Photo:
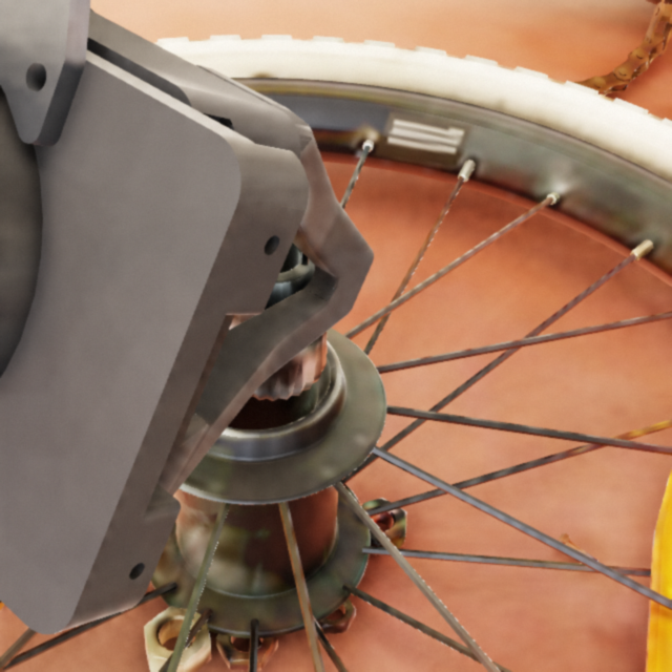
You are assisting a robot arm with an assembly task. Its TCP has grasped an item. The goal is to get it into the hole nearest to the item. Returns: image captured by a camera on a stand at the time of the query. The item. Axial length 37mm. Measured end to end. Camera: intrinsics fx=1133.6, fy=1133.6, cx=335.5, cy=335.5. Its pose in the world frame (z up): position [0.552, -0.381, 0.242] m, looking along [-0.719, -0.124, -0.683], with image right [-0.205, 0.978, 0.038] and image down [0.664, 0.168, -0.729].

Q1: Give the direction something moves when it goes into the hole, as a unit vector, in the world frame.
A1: [0.00, 0.00, -1.00]
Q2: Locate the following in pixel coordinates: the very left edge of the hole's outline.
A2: (175, 371)
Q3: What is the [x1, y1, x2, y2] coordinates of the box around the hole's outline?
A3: [175, 317, 332, 428]
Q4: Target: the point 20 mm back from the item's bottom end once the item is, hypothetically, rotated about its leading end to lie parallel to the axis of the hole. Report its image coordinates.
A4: (270, 297)
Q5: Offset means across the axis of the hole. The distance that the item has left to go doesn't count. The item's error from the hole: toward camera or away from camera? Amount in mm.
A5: Toward camera, 1.8 mm.
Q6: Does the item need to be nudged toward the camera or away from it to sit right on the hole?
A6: Away from it
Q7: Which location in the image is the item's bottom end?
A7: (271, 366)
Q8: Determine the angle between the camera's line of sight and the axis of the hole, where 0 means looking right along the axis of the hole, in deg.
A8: 45°
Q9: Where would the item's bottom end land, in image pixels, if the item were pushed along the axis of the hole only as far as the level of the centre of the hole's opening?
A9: (271, 375)
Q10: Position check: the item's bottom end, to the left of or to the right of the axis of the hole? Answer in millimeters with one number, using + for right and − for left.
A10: +3.6
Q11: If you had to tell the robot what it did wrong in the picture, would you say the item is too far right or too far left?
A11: I'd say it's too far right.
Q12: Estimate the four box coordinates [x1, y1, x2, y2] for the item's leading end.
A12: [217, 331, 323, 404]
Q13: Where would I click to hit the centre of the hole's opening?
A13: (254, 370)
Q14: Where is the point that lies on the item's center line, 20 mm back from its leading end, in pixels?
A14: (271, 295)
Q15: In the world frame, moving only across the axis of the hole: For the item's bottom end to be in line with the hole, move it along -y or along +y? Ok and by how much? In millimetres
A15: -y, 4.0 mm
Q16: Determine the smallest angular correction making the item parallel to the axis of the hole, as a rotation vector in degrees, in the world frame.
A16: [0, 1, 0]
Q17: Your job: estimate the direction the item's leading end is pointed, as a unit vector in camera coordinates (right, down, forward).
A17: [-0.04, 0.74, 0.67]
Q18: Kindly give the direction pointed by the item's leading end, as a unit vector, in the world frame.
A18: [0.02, 0.00, -1.00]
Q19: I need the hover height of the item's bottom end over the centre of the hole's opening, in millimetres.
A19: 2.9 mm
